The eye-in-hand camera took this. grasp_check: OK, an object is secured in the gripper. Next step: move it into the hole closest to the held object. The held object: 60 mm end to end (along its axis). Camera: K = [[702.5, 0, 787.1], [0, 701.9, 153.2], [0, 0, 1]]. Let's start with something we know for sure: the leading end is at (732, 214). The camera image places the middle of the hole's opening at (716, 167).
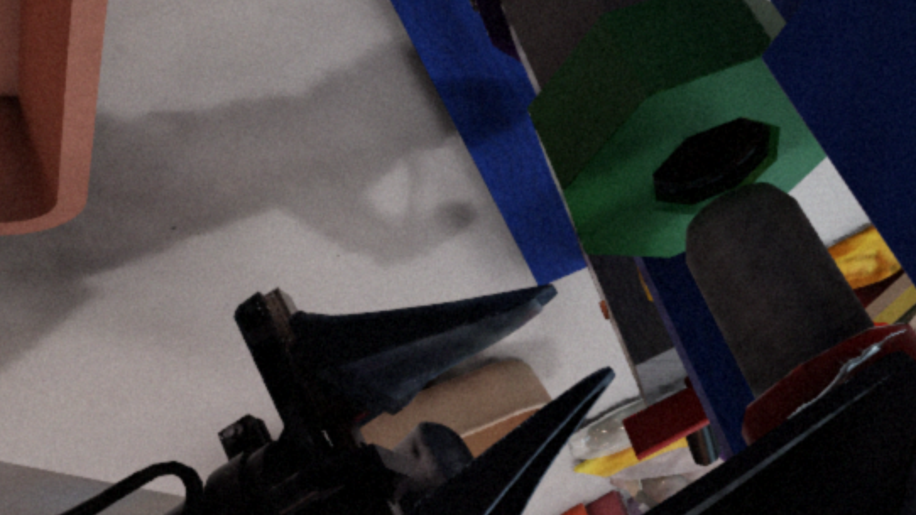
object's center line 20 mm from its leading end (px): (779, 298)
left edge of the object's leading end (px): (684, 241)
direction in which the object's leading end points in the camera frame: [-0.48, -0.75, 0.45]
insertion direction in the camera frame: [-0.48, -0.75, 0.46]
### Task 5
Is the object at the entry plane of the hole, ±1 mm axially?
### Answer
no
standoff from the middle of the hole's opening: 12.7 mm
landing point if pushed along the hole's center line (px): (705, 166)
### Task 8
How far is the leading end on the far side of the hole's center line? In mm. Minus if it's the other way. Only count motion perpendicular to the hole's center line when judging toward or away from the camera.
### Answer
-2.4
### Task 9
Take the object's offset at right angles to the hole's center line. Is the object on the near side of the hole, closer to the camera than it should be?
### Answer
Yes
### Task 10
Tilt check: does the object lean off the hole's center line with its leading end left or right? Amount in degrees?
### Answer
0 deg
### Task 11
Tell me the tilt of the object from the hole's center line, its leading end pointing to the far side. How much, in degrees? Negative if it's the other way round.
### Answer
-1
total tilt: 1 deg
